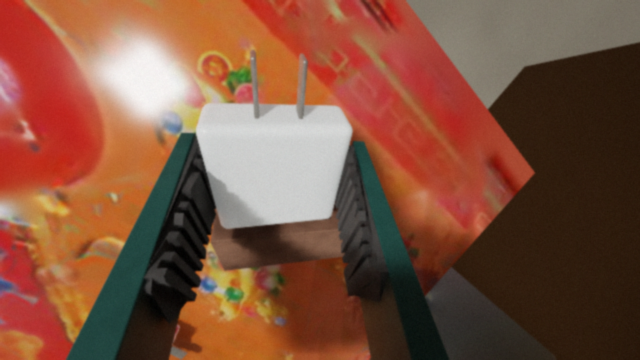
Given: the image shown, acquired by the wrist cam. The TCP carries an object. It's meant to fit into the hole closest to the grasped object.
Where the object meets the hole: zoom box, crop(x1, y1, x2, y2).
crop(110, 40, 430, 360)
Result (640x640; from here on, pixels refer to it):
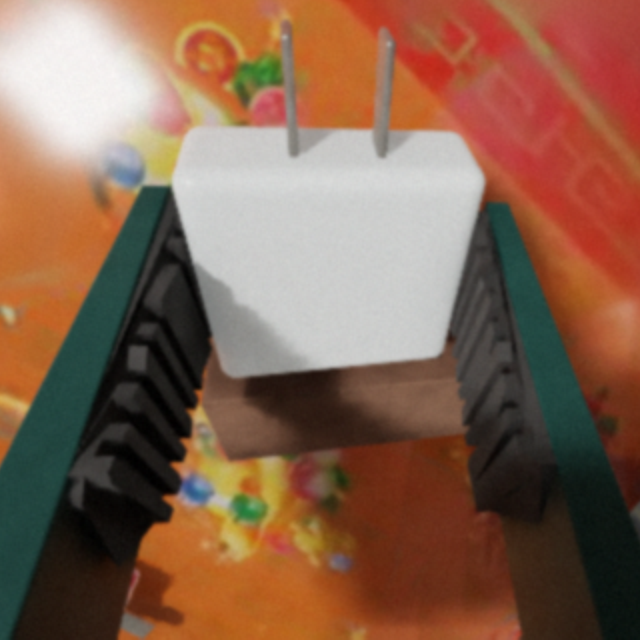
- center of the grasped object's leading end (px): [336, 342]
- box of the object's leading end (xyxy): [225, 309, 441, 383]
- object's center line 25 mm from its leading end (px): [336, 253]
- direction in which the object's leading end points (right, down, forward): [-0.12, 0.73, 0.67]
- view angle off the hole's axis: 35°
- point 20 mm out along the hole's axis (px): [349, 279]
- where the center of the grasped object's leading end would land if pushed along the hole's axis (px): [336, 364]

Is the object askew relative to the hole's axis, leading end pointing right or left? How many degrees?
left, 1°

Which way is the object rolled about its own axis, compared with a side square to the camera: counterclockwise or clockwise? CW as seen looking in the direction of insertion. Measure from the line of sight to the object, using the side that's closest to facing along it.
counterclockwise

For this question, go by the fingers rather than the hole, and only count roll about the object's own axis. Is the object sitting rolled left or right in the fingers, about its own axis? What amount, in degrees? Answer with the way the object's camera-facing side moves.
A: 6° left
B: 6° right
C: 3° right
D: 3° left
B

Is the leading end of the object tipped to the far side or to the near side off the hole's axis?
near side

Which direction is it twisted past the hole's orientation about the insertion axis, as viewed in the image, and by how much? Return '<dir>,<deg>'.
counterclockwise,2

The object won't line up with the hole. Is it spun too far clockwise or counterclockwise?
It's spun 2° too far counterclockwise.

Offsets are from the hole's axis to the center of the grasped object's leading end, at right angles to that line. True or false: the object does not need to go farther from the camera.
False

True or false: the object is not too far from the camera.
True
